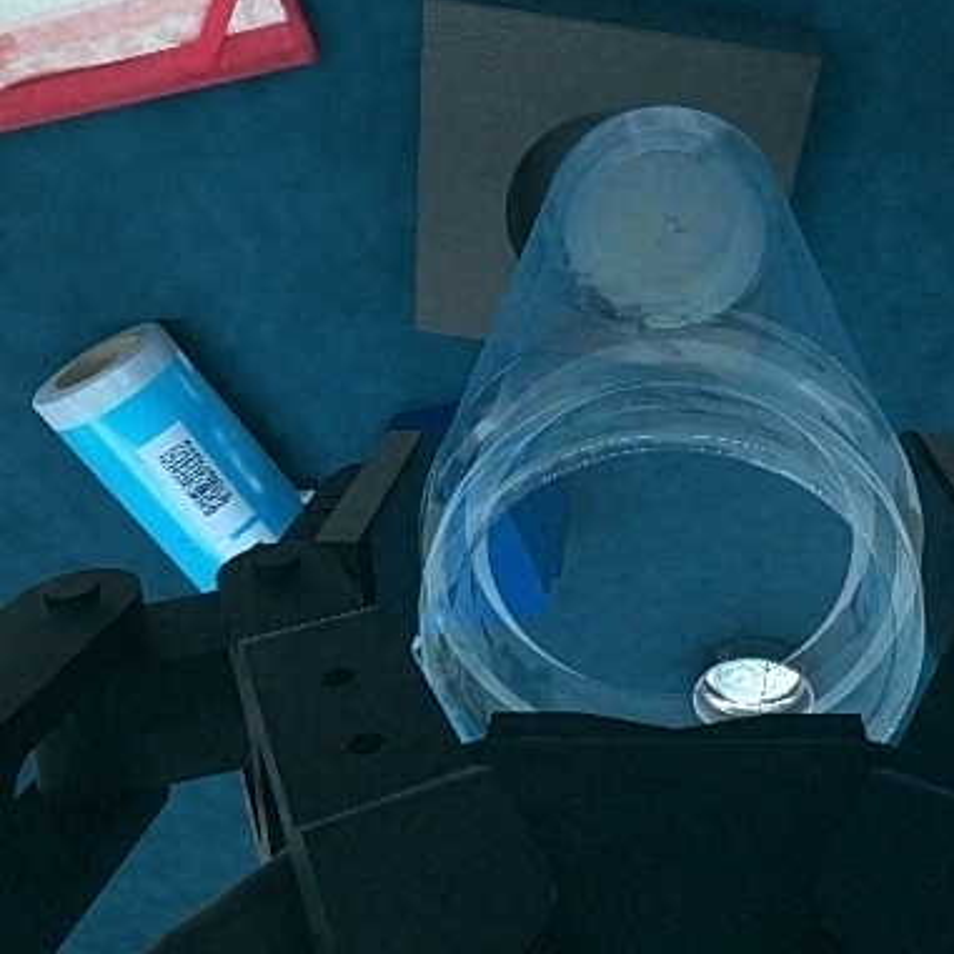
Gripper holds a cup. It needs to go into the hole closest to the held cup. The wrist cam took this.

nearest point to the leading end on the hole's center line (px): [616, 242]
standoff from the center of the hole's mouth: 14.3 mm
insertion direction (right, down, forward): [0.06, -0.51, 0.86]
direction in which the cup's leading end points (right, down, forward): [0.01, -0.35, 0.94]

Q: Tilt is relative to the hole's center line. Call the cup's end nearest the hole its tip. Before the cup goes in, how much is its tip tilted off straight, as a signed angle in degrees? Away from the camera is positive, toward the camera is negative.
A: +10°

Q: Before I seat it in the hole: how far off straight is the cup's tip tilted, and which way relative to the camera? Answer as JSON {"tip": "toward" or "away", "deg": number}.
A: {"tip": "away", "deg": 10}
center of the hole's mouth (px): [619, 221]

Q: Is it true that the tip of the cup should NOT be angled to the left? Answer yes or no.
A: yes

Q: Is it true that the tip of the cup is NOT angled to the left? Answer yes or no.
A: no
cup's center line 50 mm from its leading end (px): [666, 273]
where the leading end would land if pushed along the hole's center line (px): [666, 197]
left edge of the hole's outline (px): [505, 205]

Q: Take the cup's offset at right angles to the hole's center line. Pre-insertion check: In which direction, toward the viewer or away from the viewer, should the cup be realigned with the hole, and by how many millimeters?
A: Away from the viewer, 9.9 mm
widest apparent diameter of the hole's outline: 231 px
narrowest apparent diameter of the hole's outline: 207 px
